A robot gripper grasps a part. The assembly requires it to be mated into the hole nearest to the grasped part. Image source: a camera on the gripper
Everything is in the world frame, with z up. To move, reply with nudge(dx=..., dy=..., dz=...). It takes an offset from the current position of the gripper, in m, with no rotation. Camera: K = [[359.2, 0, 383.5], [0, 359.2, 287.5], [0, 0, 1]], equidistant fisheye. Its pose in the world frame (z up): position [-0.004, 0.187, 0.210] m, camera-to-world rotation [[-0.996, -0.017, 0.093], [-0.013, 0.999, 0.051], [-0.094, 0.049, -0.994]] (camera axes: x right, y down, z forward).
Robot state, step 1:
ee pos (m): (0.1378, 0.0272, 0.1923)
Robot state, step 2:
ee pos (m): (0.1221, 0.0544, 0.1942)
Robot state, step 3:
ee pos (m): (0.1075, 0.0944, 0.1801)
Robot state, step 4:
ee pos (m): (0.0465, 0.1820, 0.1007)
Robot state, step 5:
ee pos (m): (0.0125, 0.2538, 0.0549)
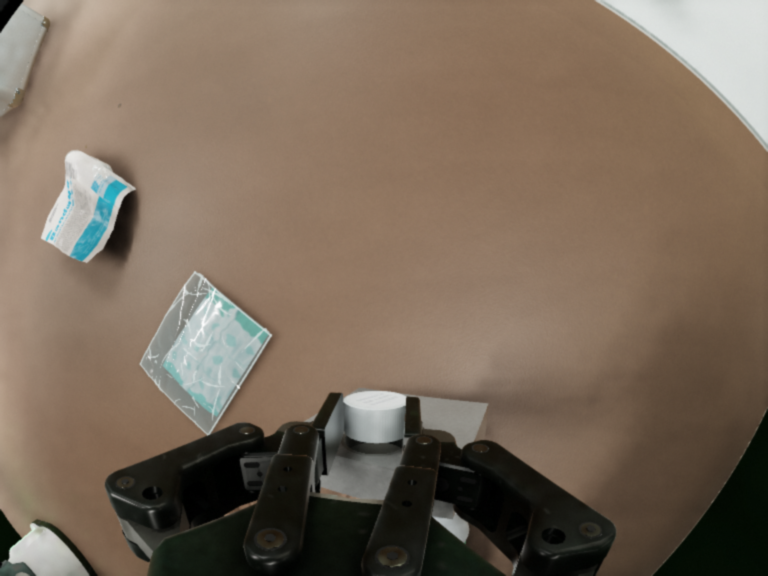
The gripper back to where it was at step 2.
nudge(dx=0.1096, dy=-0.1994, dz=0.1393)
